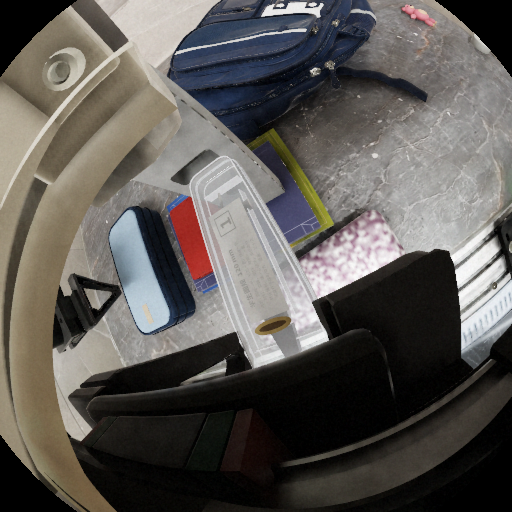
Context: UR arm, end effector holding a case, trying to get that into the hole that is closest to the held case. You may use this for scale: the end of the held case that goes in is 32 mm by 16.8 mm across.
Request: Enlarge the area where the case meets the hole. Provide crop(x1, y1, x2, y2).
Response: crop(60, 110, 360, 410)
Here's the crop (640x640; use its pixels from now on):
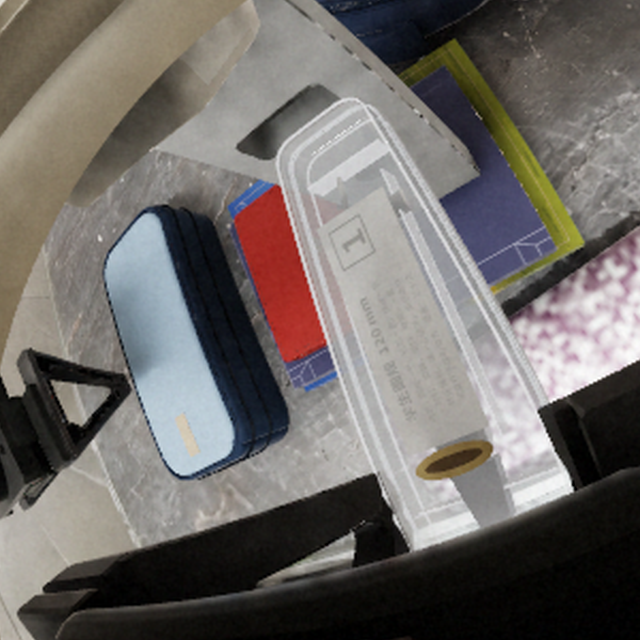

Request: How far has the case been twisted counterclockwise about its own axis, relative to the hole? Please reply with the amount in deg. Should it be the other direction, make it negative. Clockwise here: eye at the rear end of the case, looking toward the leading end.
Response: 0

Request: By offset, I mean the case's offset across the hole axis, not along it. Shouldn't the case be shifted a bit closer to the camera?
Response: No

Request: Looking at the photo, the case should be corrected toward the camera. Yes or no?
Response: No

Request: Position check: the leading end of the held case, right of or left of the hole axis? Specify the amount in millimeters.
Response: right, 9.3 mm

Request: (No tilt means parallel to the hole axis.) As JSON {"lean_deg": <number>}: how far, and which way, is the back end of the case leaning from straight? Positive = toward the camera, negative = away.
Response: {"lean_deg": 3}

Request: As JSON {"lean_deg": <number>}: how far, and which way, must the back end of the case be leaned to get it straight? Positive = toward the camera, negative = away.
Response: {"lean_deg": -3}

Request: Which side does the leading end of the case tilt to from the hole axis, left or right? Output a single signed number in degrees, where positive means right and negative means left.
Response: 1

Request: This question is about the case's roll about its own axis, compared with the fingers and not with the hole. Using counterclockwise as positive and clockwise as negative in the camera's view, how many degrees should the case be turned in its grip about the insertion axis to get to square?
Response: -10°

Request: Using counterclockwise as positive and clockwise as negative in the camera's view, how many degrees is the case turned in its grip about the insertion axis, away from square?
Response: +10°
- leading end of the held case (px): (325, 127)
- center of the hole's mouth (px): (289, 124)
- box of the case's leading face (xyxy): [273, 88, 376, 161]
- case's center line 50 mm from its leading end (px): (394, 287)
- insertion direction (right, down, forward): [-0.41, -0.90, 0.14]
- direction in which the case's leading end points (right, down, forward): [-0.40, -0.90, 0.18]
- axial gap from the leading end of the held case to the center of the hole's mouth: 11.8 mm
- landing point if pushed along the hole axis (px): (311, 97)
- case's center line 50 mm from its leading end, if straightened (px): (398, 288)
